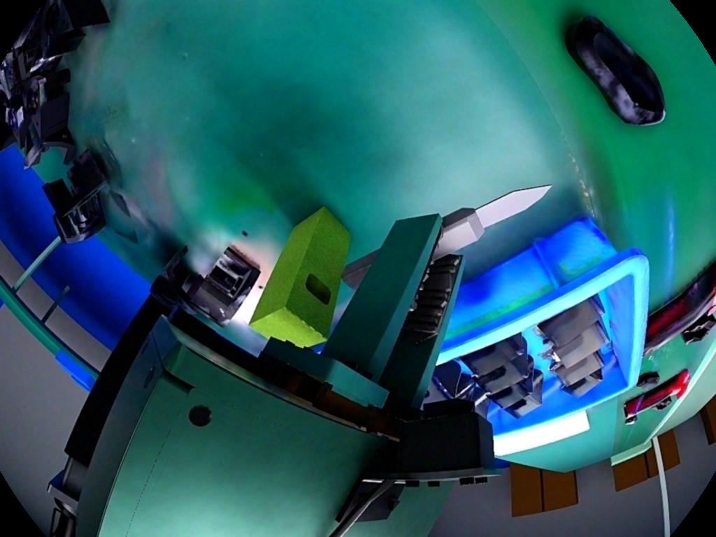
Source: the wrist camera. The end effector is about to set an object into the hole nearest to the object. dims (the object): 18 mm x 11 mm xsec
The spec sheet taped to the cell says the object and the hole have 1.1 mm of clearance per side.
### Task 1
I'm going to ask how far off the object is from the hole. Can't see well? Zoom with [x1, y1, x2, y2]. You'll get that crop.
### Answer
[290, 260, 390, 360]
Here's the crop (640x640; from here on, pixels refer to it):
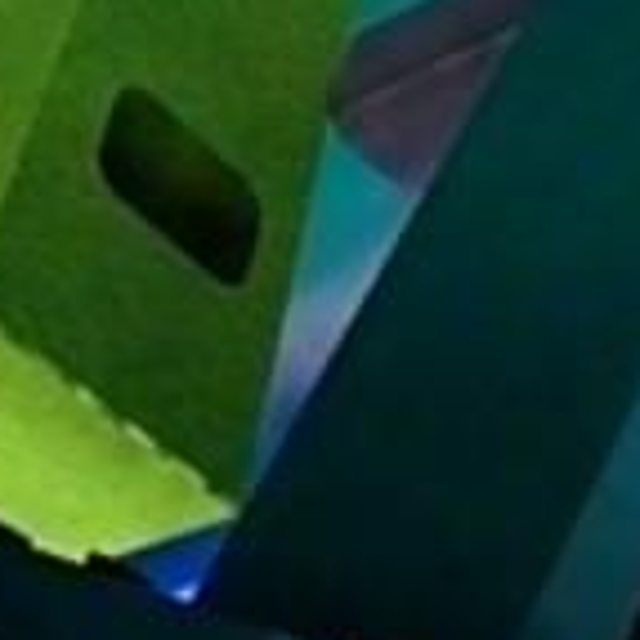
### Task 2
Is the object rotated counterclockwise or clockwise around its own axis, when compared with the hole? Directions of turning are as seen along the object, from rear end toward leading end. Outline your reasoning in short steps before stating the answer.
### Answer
Across its leading end, its midline runs from (378, 94) to (378, 178)
Matched to the hole, that would run from (384, 99) to (372, 172)
So it's rolled about 10° counterclockwise
Answer: counterclockwise
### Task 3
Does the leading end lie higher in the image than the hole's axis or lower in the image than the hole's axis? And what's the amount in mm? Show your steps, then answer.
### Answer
Leading end at (378, 135), hole at (183, 186)
Gap along the axis ≈ 22.0 mm
Pushed straight in, it lands at (198, 222)
Its miss has a component of 39.2 px down in the image
Scale that way ≈ 10.77 px/mm
Offset = 39.2 / 10.77 = 3.6 mm
Answer: lower, 3.6 mm
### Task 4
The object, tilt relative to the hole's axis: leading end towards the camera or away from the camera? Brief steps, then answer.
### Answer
Leading end at (378, 135)
10 mm back along its center line: (473, 91)
If it were straight, that would be at (470, 91)
The difference has a component of 3.4 px away from the camera
At about 5.77 px/mm, that's 3.4 / 5.77 = 0.6 mm
Its rear end leans asin(0.6 / 10) = 3° that way, so its leading end points towards the camera
Answer: towards
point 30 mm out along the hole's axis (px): (434, 60)
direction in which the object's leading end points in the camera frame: [-0.81, 0.39, 0.44]
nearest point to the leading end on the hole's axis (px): (362, 96)
